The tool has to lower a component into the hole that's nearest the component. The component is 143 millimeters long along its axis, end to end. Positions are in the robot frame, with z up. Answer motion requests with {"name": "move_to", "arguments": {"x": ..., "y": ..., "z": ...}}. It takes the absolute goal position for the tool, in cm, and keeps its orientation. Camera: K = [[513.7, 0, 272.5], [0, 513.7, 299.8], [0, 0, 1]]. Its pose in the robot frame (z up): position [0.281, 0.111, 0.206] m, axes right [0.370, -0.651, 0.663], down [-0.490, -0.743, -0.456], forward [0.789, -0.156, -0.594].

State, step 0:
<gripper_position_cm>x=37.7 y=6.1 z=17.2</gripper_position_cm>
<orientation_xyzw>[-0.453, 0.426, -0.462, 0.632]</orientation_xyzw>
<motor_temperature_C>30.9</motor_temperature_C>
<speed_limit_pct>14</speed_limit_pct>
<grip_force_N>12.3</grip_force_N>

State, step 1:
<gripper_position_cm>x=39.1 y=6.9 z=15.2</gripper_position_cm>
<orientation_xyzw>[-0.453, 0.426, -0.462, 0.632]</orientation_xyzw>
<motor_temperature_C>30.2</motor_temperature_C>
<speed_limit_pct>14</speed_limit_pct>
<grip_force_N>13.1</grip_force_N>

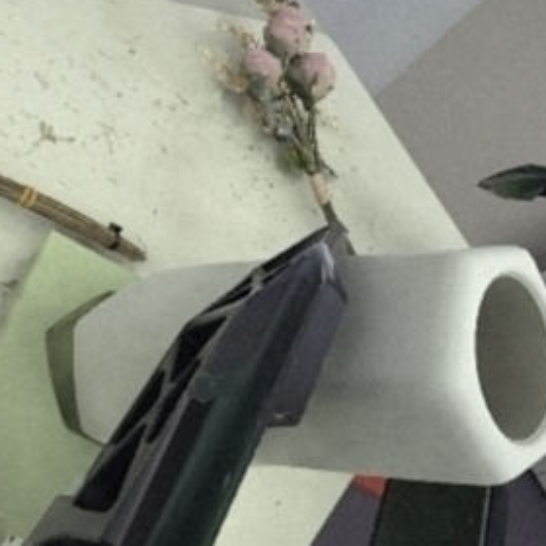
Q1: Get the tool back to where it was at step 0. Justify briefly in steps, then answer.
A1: Now at x=39.1 y=6.9 z=15.2
Move by x=-1.4 y=-0.8 z=2.0
x: 39.1 - 1.4 = 37.7
y: 6.9 - 0.8 = 6.1
z: 15.2 + 2.0 = 17.2
Answer: {"name": "move_to", "arguments": {"x": 37.7, "y": 6.1, "z": 17.2}}
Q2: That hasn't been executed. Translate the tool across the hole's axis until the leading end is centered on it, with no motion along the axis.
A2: {"name": "move_to", "arguments": {"x": 39.5, "y": 7.4, "z": 15.2}}
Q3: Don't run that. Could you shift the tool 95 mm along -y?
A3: {"name": "move_to", "arguments": {"x": 39.1, "y": -2.6, "z": 15.2}}
